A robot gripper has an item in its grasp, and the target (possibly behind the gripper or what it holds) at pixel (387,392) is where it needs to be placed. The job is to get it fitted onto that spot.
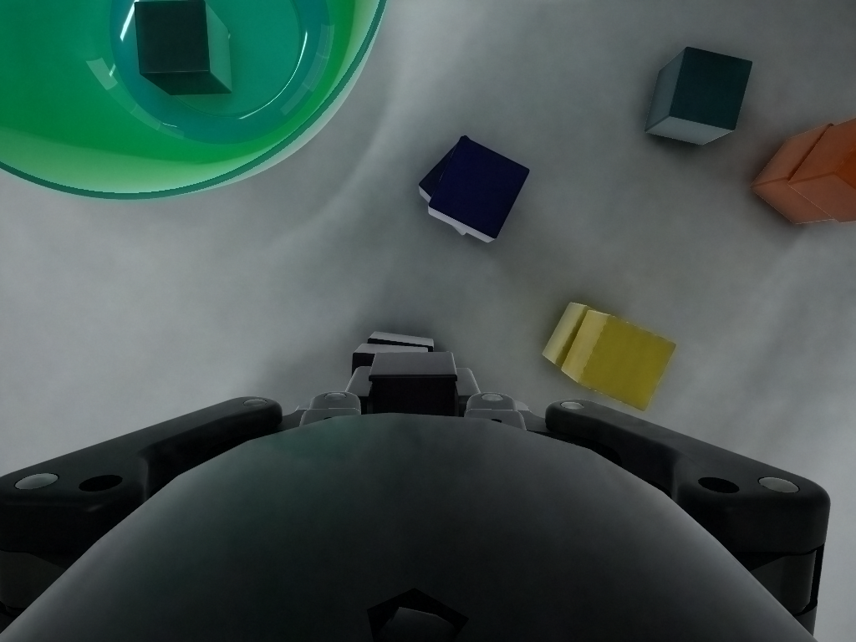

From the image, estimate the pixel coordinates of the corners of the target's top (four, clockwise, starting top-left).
(352, 352), (428, 357), (423, 431), (347, 426)
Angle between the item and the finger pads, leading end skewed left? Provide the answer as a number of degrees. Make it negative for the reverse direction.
0
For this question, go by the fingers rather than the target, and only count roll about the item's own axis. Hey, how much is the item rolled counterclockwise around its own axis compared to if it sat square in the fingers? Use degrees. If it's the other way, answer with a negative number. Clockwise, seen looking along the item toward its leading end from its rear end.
1
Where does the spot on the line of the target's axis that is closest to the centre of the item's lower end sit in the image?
(387, 394)
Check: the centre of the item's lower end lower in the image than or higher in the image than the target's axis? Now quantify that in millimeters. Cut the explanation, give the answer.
higher, 2.0 mm
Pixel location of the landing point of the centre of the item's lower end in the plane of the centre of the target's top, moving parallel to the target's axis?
(414, 386)
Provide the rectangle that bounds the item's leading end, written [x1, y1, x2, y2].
[375, 351, 452, 424]
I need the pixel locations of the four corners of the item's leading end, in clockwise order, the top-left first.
(375, 351), (452, 351), (452, 424), (376, 424)
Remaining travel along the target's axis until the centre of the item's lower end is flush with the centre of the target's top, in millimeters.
Hard to tell from nearly end-on: roughly 0 to 17 mm. A look from the side would help.
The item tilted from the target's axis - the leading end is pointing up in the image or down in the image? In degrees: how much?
up, 7°
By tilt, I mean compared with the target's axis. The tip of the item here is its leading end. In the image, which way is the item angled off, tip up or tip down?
Tip up
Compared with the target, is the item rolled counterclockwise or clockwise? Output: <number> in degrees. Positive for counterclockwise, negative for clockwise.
4
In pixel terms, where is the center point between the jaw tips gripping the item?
(413, 397)
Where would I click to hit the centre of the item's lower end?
(414, 388)
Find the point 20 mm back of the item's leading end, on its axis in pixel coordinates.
(413, 410)
